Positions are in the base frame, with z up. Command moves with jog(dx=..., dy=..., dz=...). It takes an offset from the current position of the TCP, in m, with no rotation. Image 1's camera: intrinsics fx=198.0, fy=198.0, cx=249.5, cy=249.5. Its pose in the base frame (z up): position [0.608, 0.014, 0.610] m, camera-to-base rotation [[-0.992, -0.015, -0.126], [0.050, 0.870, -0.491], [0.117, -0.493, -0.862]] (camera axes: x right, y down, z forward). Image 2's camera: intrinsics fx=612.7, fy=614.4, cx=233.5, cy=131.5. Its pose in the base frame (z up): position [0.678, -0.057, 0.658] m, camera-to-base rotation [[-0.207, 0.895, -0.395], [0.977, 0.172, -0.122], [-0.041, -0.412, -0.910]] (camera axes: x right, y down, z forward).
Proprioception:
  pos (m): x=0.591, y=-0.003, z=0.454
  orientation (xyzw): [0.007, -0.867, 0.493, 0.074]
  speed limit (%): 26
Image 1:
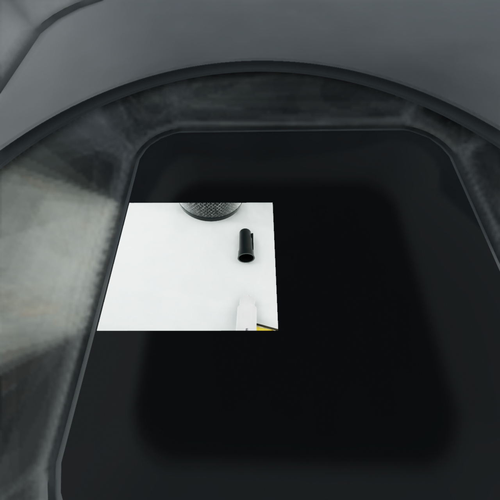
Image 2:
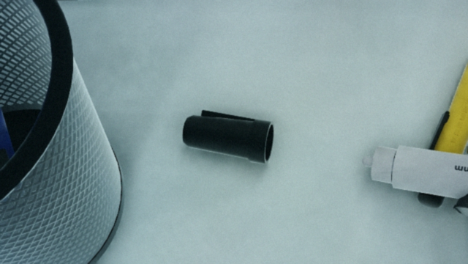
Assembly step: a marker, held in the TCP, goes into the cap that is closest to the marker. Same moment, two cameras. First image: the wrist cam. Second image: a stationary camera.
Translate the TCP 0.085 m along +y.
jog(dx=0.000, dy=0.085, dz=0.000)
